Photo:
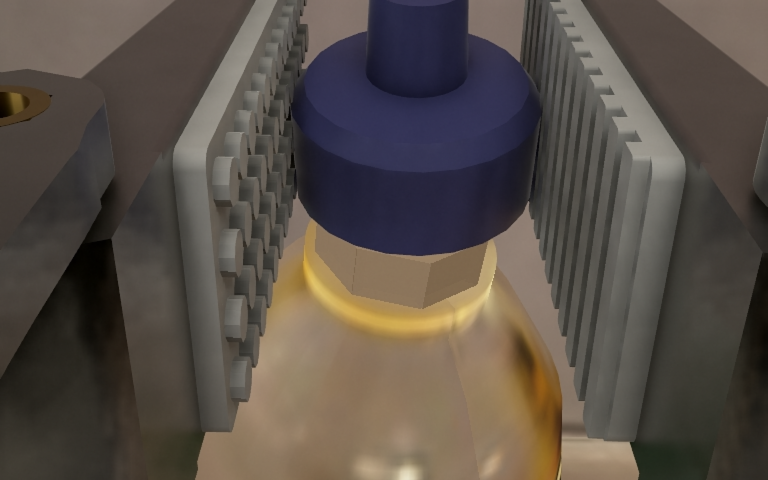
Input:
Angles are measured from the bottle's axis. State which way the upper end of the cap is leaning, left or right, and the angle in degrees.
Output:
Left, 6 degrees

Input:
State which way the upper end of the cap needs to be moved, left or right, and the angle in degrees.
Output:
Right, 6 degrees

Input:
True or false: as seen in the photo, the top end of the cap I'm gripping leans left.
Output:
True
